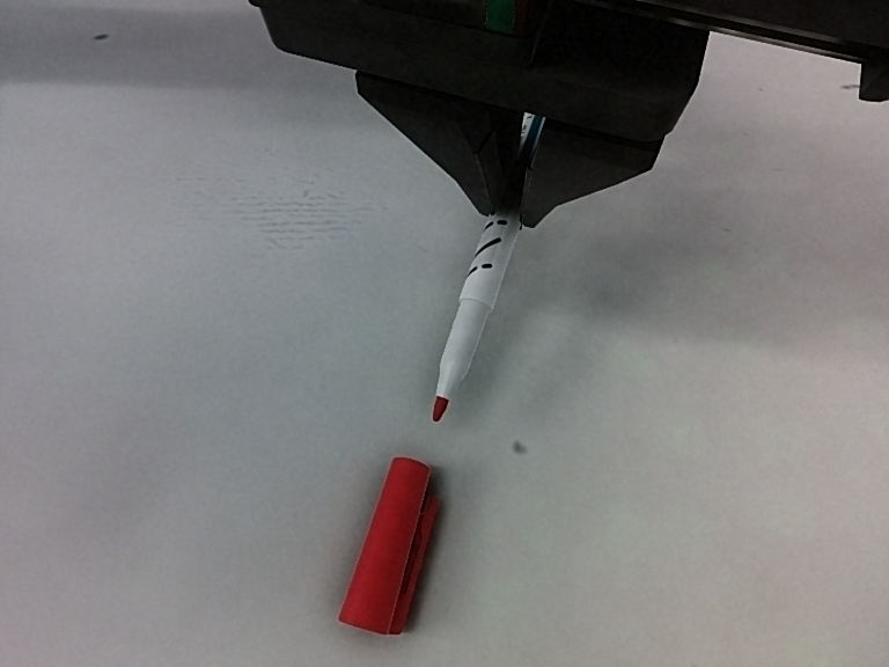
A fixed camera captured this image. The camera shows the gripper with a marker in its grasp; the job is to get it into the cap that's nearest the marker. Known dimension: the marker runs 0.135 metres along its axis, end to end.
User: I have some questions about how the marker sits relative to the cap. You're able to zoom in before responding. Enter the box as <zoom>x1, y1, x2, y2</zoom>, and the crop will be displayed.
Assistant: <zoom>340, 310, 520, 490</zoom>
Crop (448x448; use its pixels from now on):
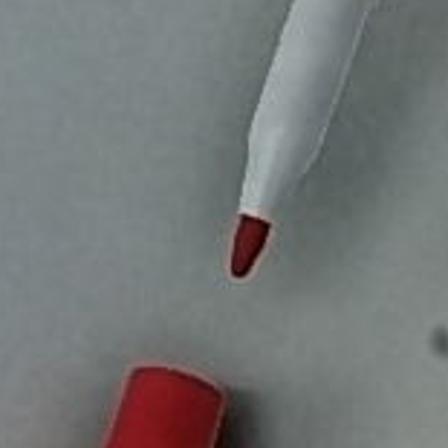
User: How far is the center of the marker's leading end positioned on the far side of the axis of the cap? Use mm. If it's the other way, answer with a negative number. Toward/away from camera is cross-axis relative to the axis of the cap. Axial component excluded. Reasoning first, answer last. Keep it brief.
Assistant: Leading end at (236, 278), cap at (177, 385)
Gap along the axis ≈ 10.7 mm
Pushed straight in, it lands at (209, 371)
Its miss has a component of 22.1 px towards the camera
Scale that way ≈ 2.74 px/mm
Offset = 22.1 / 2.74 = 8.1 mm
Final answer: -8.1
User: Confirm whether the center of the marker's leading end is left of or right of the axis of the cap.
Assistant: right
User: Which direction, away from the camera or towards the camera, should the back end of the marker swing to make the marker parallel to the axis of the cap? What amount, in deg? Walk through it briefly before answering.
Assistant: Leading end at (236, 278)
20 mm back along its center line: (295, 108)
If it were straight, that would be at (281, 121)
The difference has a component of 20.7 px towards the camera
At about 4.22 px/mm, that's 20.7 / 4.22 = 4.9 mm
Its back end leans asin(4.9 / 20) = 14° that way, so its leading end points away from the camera
Final answer: 14° away
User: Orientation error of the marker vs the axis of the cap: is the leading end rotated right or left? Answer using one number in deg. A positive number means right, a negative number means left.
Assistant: -3
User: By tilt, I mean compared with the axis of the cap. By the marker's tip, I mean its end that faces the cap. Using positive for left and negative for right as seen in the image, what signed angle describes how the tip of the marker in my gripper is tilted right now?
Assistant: 3°
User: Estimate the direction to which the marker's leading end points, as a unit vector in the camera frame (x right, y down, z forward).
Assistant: [-0.32, 0.90, -0.29]
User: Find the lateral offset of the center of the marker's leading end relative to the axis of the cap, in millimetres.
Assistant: 8.5
